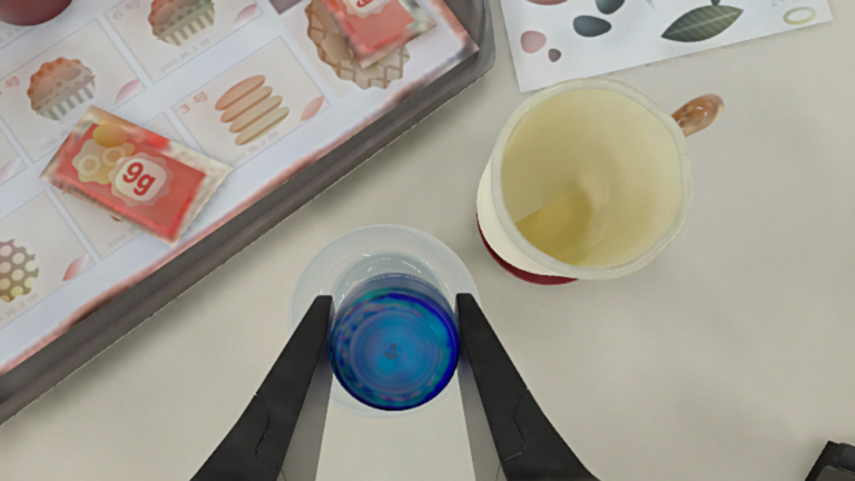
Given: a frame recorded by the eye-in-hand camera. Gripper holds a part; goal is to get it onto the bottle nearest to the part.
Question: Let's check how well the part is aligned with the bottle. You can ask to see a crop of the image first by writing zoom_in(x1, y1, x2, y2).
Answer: zoom_in(240, 180, 490, 430)
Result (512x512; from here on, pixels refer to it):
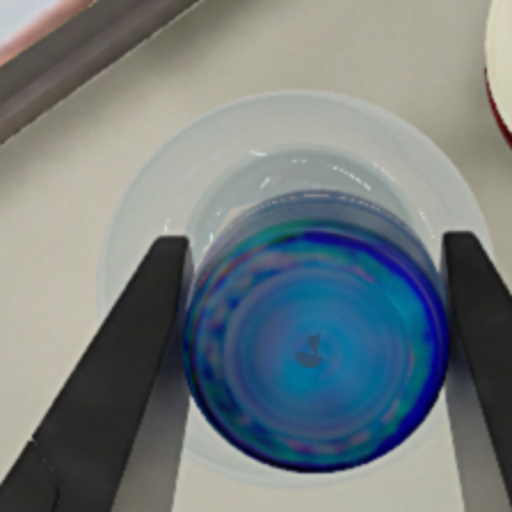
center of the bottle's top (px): (291, 290)
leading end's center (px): (317, 308)
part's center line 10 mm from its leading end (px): (316, 337)
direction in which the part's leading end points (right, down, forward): [-0.04, -0.20, 0.98]
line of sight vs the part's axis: 19.9°

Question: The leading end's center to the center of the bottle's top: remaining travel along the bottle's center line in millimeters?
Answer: Hard to tell from nearly end-on: about 0 to 14 mm. A look from the side would settle it.
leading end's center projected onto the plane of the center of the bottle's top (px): (318, 305)
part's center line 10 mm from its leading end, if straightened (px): (317, 313)

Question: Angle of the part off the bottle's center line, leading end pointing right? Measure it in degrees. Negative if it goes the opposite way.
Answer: +0.6

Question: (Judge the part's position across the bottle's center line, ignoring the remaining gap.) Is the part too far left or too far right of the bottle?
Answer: right

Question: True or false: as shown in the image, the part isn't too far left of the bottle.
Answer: True

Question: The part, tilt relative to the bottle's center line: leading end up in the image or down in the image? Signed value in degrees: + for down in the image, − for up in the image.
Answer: -16.4

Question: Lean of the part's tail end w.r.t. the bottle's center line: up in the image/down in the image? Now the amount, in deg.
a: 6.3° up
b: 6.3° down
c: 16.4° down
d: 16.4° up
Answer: c

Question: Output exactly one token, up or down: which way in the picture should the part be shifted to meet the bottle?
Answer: up

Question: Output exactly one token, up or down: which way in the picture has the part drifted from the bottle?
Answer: down
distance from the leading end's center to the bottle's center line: 4 mm
